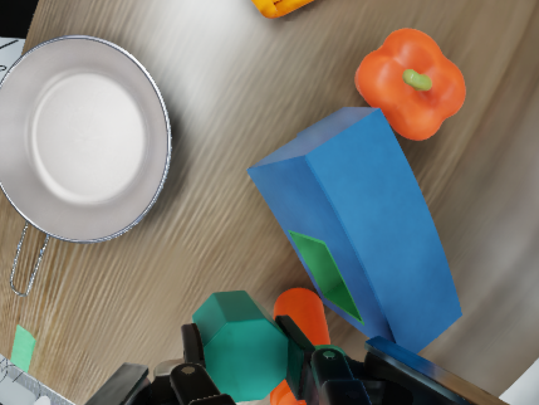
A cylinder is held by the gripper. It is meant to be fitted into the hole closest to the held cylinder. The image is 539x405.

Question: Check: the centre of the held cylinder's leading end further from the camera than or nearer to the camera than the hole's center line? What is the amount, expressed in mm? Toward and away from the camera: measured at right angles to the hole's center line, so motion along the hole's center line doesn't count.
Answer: Unclear from this view: somewhere between 8.0 mm nearer and 3.0 mm further. I'd look again from closer, or from another side.
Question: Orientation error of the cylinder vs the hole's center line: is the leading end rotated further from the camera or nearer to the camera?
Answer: nearer
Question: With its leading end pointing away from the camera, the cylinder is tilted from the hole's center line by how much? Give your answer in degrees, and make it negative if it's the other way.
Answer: -7
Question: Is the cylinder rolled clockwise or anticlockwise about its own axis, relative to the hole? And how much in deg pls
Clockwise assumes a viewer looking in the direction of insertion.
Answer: clockwise, 1°
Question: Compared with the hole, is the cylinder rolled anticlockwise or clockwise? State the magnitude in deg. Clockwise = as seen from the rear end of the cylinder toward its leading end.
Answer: clockwise, 1°
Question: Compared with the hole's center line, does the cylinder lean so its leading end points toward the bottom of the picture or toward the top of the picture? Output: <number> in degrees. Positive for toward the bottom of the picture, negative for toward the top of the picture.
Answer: -13
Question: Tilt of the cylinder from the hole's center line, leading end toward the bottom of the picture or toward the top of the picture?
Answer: up
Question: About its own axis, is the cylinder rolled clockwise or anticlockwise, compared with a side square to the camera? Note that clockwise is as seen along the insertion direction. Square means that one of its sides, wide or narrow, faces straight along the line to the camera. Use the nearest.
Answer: clockwise
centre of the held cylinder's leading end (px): [266, 313]
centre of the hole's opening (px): [324, 273]
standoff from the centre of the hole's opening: 32.8 mm
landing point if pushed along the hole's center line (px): [325, 272]
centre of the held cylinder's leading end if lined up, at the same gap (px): [266, 313]
